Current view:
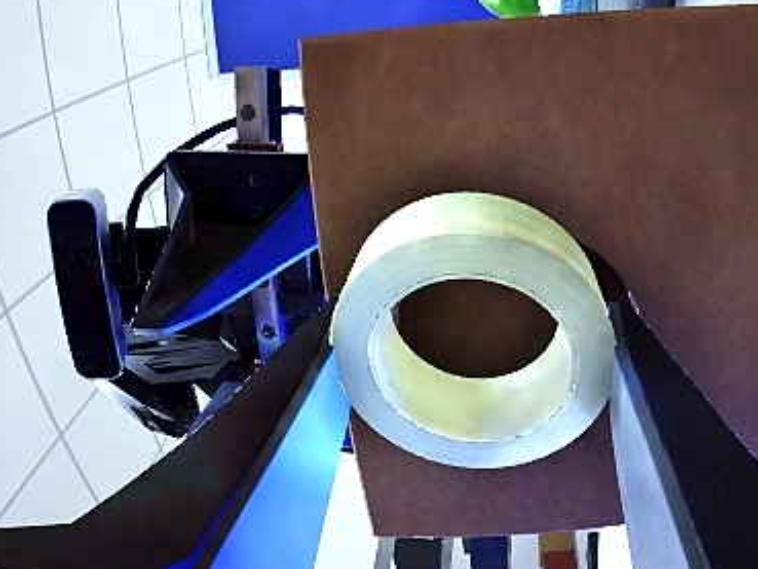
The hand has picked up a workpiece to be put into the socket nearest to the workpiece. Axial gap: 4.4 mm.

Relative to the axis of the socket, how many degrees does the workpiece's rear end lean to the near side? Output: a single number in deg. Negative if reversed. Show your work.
Leading end at (474, 309)
10 mm back along its center line: (472, 339)
If it were straight, that would be at (471, 329)
The difference has a component of 9.7 px to the far side
At about 5.51 px/mm, that's 9.7 / 5.51 = 1.8 mm
Its rear end leans asin(1.8 / 10) = 10° that way, so its leading end points to the near side
=> -10

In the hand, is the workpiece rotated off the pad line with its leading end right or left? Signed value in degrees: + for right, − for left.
-2

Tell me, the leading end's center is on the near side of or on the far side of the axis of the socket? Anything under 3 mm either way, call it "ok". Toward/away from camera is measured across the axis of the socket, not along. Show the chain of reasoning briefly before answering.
Leading end at (474, 309), socket at (516, 348)
Gap along the axis ≈ 4.4 mm
Pushed straight in, it lands at (476, 301)
Its miss has a component of 44.3 px to the near side
Scale that way ≈ 4.87 px/mm
Offset = 44.3 / 4.87 = 9.1 mm
=> near side
